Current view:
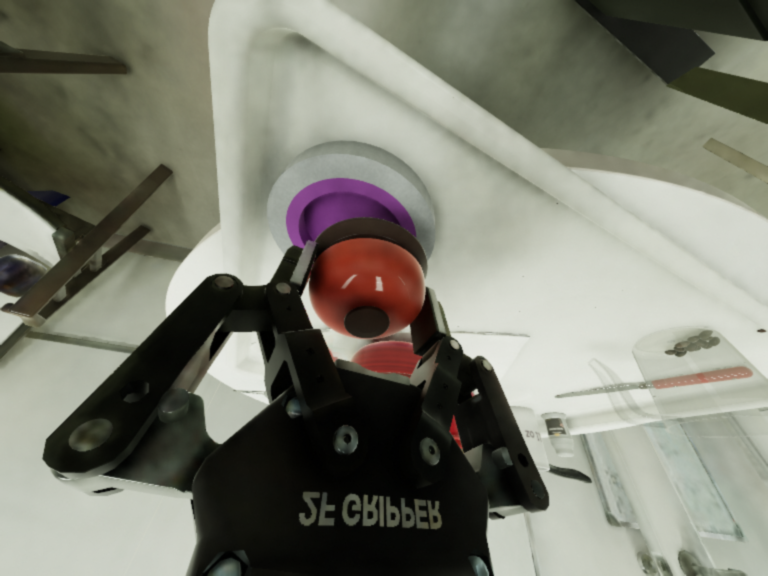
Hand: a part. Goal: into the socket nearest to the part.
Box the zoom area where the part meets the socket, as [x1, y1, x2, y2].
[240, 70, 540, 370]
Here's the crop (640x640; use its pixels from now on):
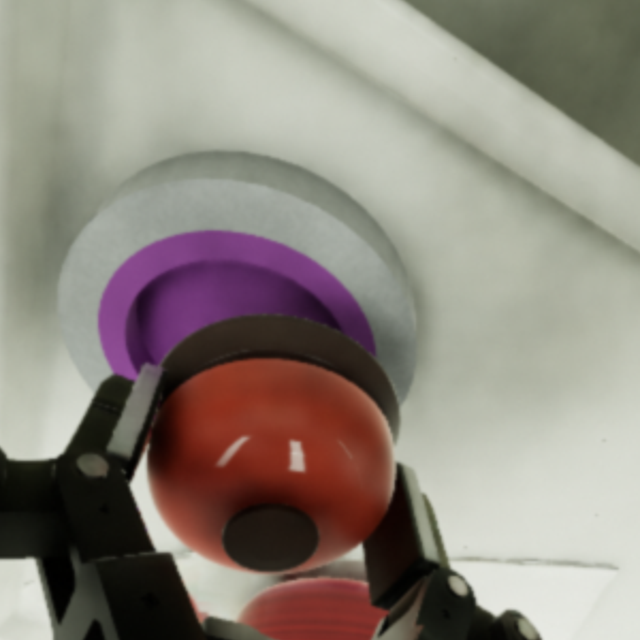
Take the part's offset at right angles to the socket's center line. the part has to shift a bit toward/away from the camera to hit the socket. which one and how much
away, 6.0 mm
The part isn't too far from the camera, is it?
No, it isn't.
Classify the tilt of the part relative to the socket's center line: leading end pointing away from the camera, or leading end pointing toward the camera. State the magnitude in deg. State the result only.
Away, 7 degrees
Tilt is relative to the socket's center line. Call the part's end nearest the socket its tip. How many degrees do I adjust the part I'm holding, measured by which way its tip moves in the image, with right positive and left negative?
3°
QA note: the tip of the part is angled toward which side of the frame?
Left
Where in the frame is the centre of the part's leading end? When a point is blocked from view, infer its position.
(274, 423)
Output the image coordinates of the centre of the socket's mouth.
(238, 363)
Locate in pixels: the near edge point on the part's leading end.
(302, 313)
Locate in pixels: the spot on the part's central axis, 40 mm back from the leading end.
(266, 531)
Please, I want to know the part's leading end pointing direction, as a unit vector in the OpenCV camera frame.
[0.00, -0.70, 0.72]
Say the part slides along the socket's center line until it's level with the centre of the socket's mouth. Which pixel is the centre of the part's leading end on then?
(285, 360)
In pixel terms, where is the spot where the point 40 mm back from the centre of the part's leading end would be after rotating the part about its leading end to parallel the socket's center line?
(253, 541)
